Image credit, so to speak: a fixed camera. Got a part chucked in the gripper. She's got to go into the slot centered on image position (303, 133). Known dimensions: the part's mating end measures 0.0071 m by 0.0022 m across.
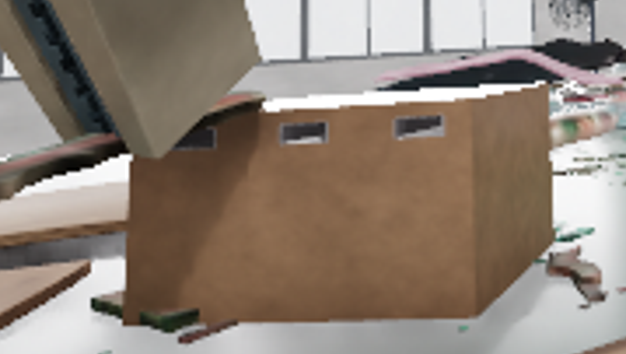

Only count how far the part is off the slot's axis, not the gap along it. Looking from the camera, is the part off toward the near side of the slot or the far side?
Far side
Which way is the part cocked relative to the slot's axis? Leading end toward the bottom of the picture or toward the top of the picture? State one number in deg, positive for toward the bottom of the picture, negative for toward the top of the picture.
-7.5
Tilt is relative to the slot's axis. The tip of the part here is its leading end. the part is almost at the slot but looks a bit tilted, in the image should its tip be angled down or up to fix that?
its tip should be angled down.
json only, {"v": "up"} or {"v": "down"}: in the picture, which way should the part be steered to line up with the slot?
{"v": "down"}
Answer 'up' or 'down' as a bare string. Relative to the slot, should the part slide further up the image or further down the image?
down
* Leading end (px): (257, 96)
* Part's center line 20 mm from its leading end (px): (161, 126)
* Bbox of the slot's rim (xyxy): [281, 122, 326, 143]
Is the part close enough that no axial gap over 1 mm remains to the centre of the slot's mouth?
No
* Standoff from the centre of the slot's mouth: 0.3 cm
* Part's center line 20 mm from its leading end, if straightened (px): (166, 106)
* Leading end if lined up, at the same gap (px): (292, 135)
